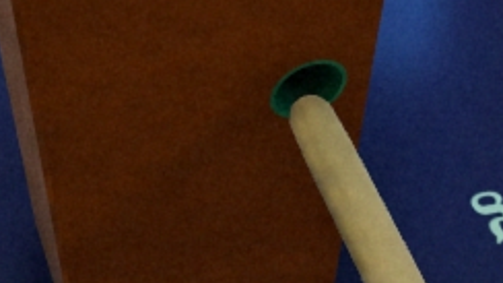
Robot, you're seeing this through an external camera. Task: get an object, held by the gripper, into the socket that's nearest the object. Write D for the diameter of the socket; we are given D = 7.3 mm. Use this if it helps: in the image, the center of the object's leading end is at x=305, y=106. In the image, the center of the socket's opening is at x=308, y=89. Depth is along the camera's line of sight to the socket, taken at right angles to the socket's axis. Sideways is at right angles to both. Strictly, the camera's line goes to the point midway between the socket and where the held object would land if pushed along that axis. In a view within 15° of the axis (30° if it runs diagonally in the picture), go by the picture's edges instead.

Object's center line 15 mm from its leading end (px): x=365, y=225
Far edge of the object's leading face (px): x=312, y=118
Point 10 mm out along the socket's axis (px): x=346, y=163
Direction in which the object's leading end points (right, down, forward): [-0.29, -0.77, 0.57]
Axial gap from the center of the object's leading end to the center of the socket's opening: 4.2 mm
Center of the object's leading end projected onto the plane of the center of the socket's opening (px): x=290, y=75
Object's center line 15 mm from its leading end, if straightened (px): x=366, y=227

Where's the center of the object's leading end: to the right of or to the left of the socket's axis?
Left

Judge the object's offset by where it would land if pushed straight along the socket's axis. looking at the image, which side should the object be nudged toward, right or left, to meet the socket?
right

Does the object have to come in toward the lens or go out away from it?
out

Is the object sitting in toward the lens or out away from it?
in

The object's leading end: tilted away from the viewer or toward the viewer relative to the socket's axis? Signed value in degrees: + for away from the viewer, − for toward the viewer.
1.2

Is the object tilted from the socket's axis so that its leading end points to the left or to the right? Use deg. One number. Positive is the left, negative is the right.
0.0
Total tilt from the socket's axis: 1.2 degrees
